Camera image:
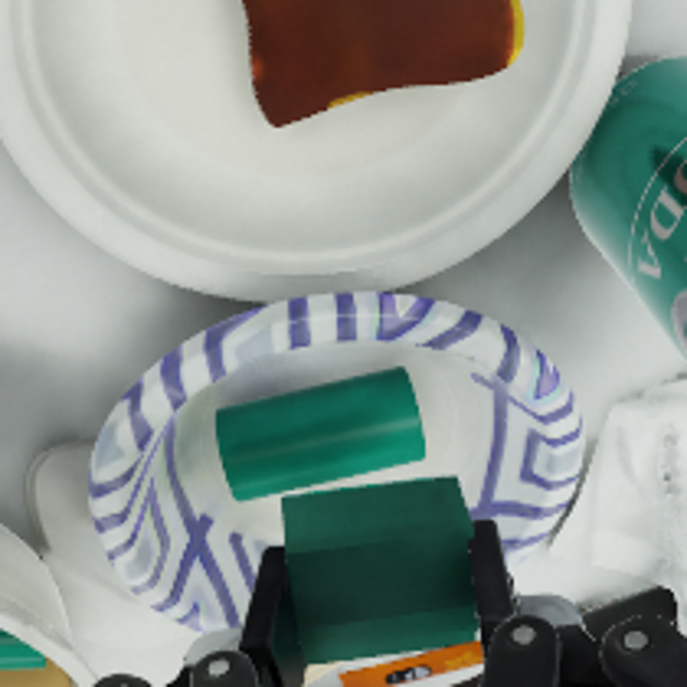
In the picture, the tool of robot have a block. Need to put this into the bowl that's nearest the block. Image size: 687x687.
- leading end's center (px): (365, 506)
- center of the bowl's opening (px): (347, 515)
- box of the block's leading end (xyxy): [282, 470, 444, 540]
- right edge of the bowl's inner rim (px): (552, 471)
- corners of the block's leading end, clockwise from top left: (282, 490), (444, 470), (441, 520), (290, 540)
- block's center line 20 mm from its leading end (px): (377, 569)
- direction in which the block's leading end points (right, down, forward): [-0.14, -0.64, 0.75]
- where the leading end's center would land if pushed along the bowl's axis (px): (352, 445)
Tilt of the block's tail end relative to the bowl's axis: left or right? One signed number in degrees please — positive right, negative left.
-1.0
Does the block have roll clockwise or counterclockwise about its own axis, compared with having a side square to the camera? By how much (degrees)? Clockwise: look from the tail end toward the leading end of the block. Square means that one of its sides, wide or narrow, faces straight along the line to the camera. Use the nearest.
clockwise, 5.3°
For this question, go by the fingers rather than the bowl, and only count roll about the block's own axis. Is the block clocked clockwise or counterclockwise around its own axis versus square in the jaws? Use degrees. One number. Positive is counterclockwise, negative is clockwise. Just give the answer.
-8.6
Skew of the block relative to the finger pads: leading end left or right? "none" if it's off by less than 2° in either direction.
left
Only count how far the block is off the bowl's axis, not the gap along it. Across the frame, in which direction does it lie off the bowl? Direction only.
right
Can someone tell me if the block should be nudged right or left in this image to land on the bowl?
It should be nudged left.
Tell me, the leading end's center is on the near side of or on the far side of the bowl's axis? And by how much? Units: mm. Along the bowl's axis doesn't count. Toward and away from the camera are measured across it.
near side, 28.5 mm
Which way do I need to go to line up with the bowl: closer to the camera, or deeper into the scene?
Deeper into the scene.
